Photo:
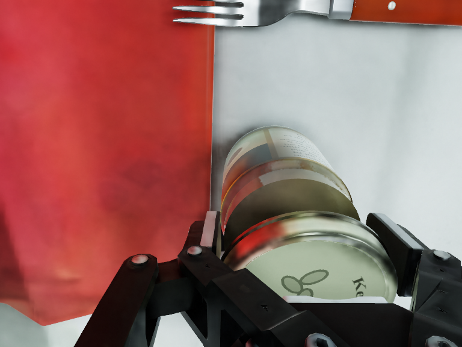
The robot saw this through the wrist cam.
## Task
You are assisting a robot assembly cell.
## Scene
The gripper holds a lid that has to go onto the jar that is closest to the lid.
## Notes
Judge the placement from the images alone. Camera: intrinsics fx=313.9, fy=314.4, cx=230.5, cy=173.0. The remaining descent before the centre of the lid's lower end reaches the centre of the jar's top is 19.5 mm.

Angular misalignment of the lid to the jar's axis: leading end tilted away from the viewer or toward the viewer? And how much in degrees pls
Toward, 6.3°

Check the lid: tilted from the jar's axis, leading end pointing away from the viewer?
No

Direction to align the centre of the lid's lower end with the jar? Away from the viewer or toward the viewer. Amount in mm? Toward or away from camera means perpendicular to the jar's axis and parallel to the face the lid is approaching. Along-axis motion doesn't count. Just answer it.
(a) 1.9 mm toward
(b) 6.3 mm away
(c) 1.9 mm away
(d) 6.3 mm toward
d

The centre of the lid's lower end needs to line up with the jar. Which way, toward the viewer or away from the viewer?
Toward
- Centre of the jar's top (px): (292, 241)
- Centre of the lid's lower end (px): (301, 279)
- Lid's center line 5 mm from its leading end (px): (303, 288)
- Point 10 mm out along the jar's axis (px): (295, 254)
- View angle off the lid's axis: 49.3°
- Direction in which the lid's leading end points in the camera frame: [0.00, -0.49, 0.87]
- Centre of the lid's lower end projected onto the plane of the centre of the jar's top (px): (293, 251)
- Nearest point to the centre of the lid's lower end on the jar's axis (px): (299, 267)
